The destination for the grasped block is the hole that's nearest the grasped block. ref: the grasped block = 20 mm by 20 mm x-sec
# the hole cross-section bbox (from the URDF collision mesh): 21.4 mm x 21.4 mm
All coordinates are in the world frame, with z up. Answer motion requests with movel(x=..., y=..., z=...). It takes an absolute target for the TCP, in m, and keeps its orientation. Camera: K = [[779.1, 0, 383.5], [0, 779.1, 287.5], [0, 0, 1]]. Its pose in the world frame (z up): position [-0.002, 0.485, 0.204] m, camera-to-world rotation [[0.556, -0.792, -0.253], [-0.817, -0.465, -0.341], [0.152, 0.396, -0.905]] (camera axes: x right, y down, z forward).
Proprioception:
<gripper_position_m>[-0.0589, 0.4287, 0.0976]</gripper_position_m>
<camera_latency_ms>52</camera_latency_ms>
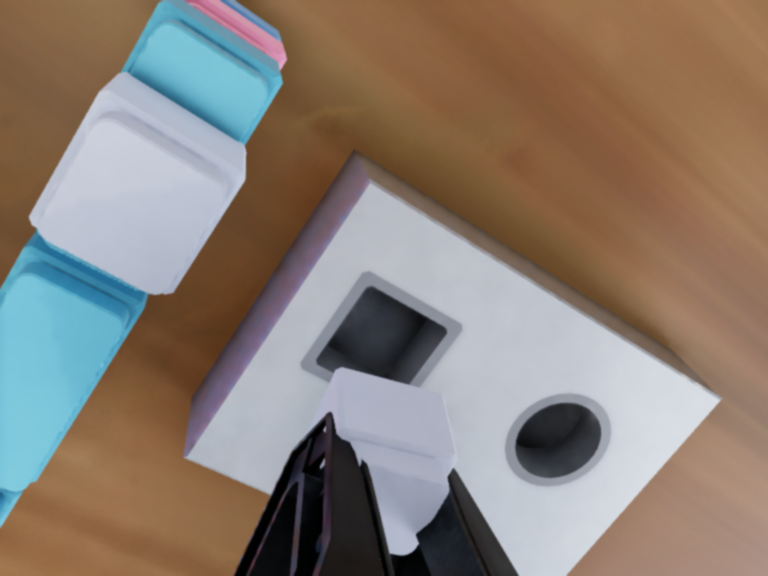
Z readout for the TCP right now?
0.0976 m

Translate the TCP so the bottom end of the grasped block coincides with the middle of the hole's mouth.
movel(x=-0.0570, y=0.4218, z=0.0654)
